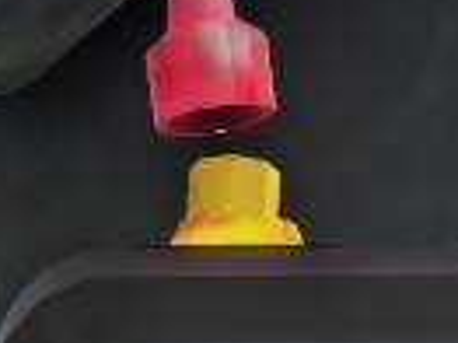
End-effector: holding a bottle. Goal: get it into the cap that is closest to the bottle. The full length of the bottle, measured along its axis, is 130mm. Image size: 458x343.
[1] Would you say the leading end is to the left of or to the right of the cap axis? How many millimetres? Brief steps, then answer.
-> Leading end at (234, 172), cap at (215, 119)
Gap along the axis ≈ 8.2 mm
Pushed straight in, it lands at (228, 121)
Its miss has a component of 13.1 px to the right
Scale that way ≈ 6.0 px/mm
Offset = 13.1 / 6.0 = 2.2 mm
Answer: 2.2 mm right

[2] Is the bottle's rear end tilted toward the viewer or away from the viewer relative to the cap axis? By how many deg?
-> 11 degrees toward

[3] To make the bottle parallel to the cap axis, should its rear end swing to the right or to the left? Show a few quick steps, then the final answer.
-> Leading end at (234, 172)
10 mm back along its center line: (231, 231)
If it were straight, that would be at (241, 233)
The difference has a component of 9.8 px to the left
At about 5.84 px/mm, that's 9.8 / 5.84 = 1.7 mm
Its rear end leans asin(1.7 / 10) = 10° that way, so its leading end points to the right
Answer: Right
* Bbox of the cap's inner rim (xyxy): [165, 104, 265, 132]
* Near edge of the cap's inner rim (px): (213, 106)
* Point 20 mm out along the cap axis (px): (229, 243)
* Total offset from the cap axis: 4.0 mm
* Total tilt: 15 degrees
